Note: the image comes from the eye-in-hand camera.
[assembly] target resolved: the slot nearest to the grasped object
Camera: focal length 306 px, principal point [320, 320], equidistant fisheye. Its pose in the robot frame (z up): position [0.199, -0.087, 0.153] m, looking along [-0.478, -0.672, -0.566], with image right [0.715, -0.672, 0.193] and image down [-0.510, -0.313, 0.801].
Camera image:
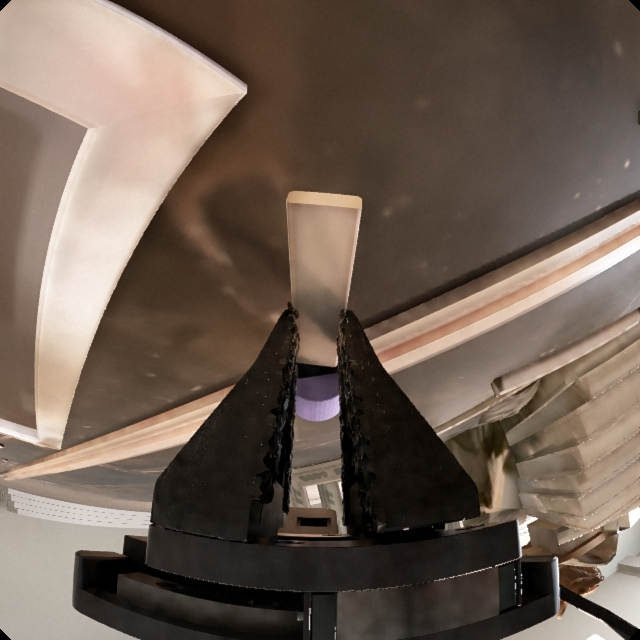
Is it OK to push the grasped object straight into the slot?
Not yet. Turn the grasped object 17 degrees anticlockwise, as seen from its back end. Then push it straight in.
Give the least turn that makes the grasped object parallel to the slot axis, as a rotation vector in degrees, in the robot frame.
[0, 0, 0]
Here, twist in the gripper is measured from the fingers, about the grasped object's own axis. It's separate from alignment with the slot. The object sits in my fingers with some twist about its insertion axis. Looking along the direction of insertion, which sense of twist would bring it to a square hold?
Counterclockwise
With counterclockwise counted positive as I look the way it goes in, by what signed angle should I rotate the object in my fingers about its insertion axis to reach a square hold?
6°
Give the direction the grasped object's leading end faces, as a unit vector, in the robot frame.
[-0.71, -0.71, 0.00]
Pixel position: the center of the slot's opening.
[317, 367]
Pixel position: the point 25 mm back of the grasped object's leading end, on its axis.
[318, 328]
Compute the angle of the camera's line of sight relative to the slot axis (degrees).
27
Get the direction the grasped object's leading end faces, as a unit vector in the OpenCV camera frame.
[-0.03, 0.58, 0.82]
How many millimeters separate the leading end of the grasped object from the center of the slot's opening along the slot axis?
8.0 mm
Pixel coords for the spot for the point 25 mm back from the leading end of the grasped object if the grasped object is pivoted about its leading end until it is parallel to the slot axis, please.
[318, 327]
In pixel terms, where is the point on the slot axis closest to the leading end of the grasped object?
[317, 359]
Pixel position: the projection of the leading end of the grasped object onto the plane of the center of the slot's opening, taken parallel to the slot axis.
[316, 367]
